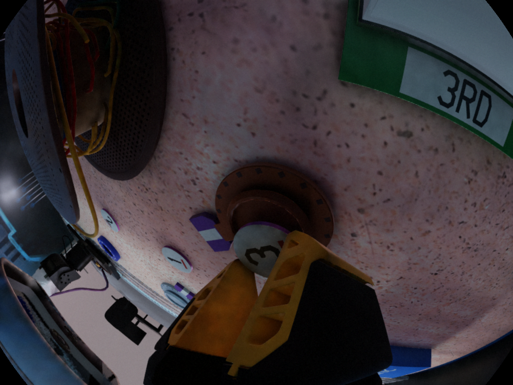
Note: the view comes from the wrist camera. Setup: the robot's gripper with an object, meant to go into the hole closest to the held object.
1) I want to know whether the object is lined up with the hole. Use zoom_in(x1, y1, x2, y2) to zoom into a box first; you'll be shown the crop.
zoom_in(180, 160, 360, 340)
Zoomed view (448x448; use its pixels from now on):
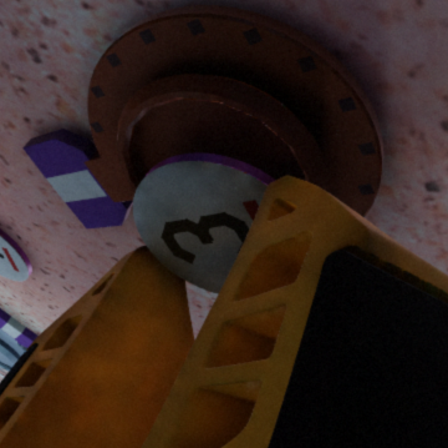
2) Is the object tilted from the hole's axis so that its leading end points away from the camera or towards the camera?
Away
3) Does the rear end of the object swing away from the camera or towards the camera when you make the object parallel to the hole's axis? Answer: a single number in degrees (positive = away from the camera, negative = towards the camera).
+4
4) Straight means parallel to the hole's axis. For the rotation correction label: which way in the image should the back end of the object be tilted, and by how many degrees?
Right, 2°
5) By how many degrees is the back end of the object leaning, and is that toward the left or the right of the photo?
2°, toward the left.
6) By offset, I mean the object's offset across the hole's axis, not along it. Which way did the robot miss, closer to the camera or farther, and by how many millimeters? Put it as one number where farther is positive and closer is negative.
+5.1 mm
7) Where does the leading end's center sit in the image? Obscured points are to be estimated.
(222, 227)
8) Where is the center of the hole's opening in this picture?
(211, 180)
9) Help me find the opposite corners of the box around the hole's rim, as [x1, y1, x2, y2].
[124, 100, 306, 243]
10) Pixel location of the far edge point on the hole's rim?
(189, 231)
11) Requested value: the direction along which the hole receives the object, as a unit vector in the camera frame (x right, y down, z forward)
[0.37, -0.53, 0.76]
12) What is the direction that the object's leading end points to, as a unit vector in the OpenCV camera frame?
[0.38, -0.46, 0.80]
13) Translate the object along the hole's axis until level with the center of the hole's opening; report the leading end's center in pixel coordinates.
(231, 205)
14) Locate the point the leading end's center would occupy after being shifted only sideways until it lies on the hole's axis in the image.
(201, 201)
